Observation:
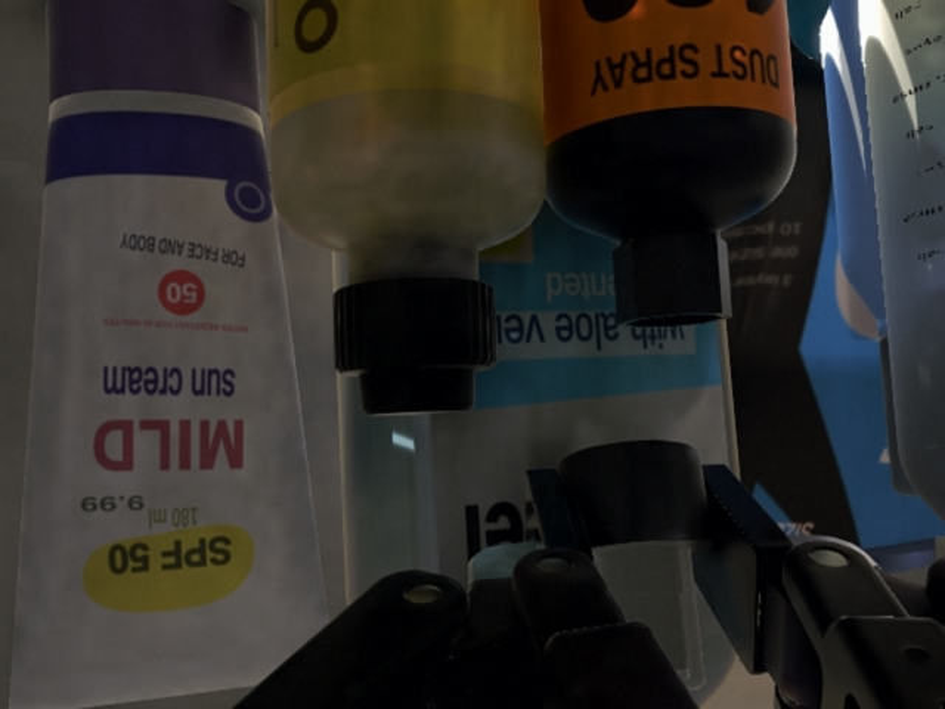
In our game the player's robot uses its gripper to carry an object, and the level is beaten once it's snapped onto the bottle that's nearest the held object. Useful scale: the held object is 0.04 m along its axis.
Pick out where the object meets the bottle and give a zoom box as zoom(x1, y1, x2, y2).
zoom(400, 259, 850, 709)
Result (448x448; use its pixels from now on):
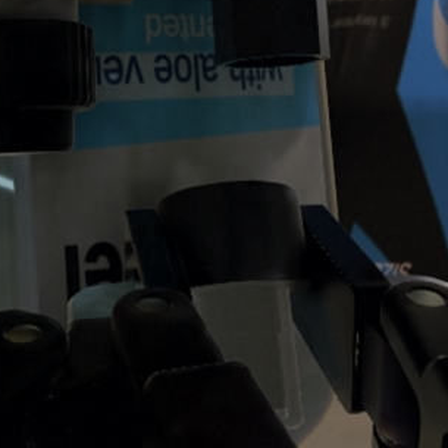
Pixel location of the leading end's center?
(225, 198)
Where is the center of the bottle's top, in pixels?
(272, 62)
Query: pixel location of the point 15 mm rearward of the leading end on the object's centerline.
(235, 279)
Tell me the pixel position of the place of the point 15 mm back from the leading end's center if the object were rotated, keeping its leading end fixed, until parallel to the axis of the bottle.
(230, 280)
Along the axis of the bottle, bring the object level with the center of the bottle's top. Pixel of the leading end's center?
(217, 66)
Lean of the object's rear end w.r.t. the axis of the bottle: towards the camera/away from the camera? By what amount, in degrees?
16 degrees towards
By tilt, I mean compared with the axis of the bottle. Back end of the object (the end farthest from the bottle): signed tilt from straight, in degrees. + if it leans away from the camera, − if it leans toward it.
-16°
